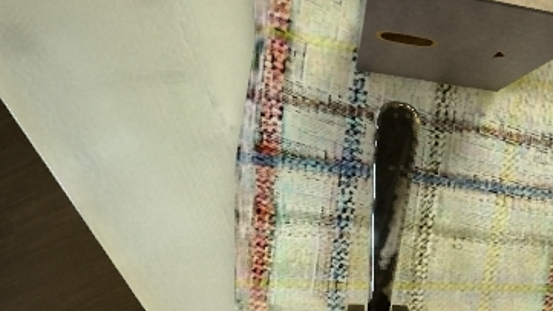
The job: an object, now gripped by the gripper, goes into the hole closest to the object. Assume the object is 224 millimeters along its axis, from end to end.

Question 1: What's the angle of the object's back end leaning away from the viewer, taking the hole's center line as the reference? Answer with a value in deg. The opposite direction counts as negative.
-1
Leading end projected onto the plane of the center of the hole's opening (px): x=405, y=42
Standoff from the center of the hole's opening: 22 mm
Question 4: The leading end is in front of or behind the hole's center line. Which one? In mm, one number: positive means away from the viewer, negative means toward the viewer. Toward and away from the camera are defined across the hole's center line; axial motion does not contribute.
3
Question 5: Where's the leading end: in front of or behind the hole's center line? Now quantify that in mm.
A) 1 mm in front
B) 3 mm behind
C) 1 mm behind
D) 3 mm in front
B
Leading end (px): x=399, y=102
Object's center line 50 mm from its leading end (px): x=387, y=224
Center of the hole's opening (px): x=406, y=39
